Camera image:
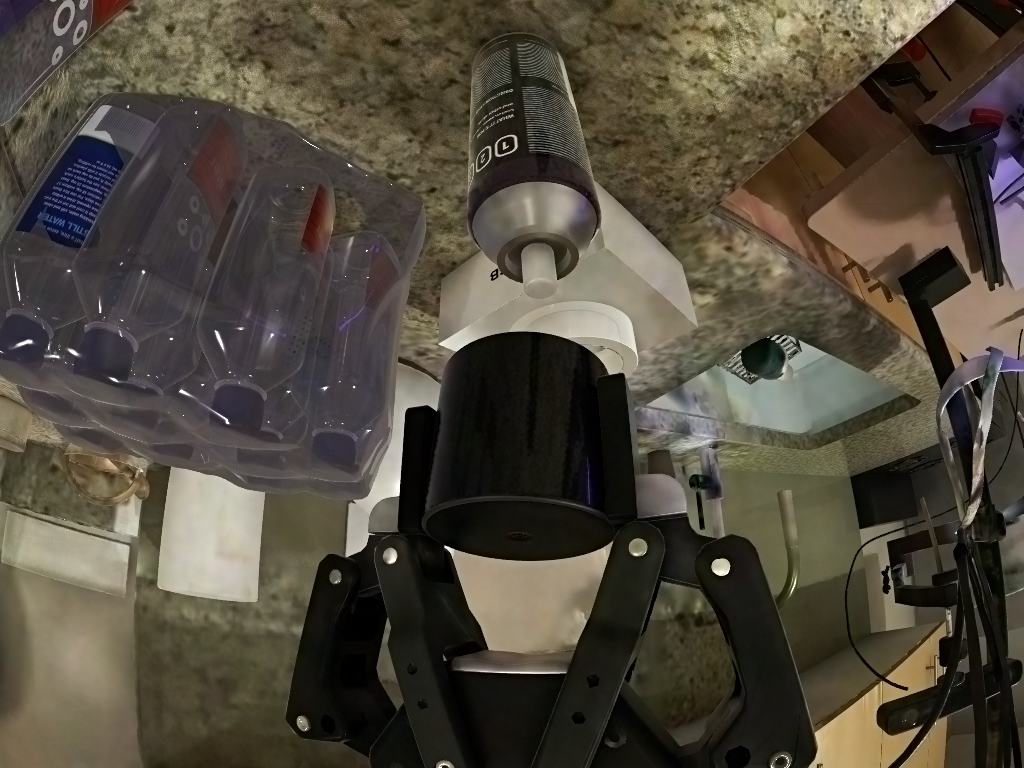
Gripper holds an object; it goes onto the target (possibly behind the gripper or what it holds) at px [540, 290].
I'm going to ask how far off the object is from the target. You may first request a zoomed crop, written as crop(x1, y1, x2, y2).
crop(370, 220, 700, 550)
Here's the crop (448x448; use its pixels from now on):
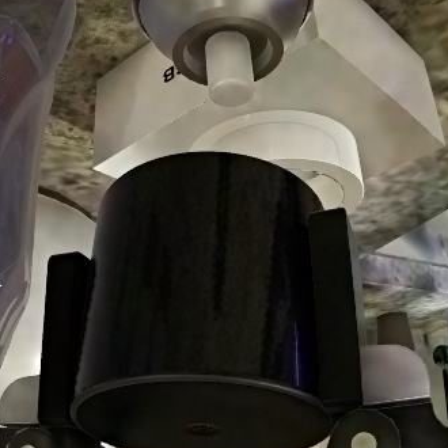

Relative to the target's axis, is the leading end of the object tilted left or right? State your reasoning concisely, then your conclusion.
Leading end at [211, 228]
30 mm back along its center line: [206, 347]
If it were straight, that would be at [217, 357]
The difference has a component of 9.9 px left
At about 4.82 px/mm, that's 9.9 / 4.82 = 2.1 mm
Its rear end leans asin(2.1 / 30) = 4° that way, so its leading end points right
Final answer: Right

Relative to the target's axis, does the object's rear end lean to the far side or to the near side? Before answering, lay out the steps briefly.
If it were straight, the object would be seen about 66° from end-on
It's seen about 54° from end-on
Its rear end leans 66 - 54 = 12° to the near side, so its leading end points to the far side
Final answer: Near side

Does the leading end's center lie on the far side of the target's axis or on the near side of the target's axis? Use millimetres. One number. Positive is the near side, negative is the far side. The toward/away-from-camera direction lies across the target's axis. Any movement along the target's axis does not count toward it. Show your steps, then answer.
Leading end at [211, 228], target at [231, 96]
Gap along the axis ≈ 37.1 mm
Pushed straight on, it lands at [205, 95]
Its miss has a component of 2.4 px to the near side
Scale that way ≈ 2.28 px/mm
Offset = 2.4 / 2.28 = 1.1 mm
Final answer: 1.1
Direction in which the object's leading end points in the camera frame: [0.05, -0.80, 0.59]
